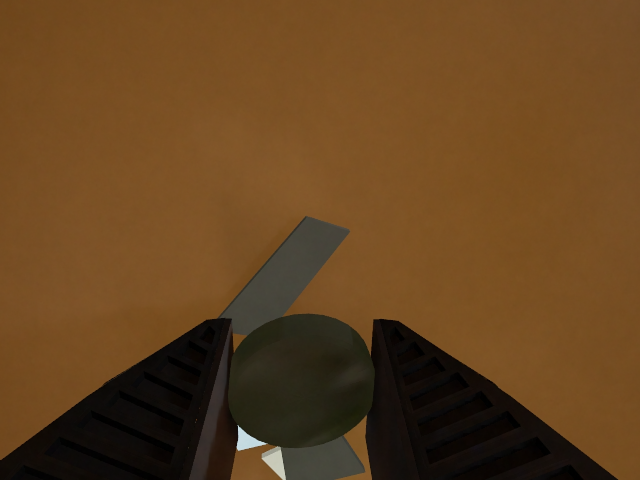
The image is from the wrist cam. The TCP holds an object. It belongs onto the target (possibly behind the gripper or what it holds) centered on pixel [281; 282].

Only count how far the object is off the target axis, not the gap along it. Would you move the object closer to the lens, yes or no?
Yes
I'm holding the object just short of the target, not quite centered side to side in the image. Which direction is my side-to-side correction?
Leftward.
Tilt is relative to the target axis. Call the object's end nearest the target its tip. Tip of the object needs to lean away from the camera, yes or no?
Yes
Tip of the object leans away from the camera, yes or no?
No
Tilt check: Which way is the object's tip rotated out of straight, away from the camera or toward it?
The tip is rotated 15° toward the camera.
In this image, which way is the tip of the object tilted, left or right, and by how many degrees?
Left, 3 degrees
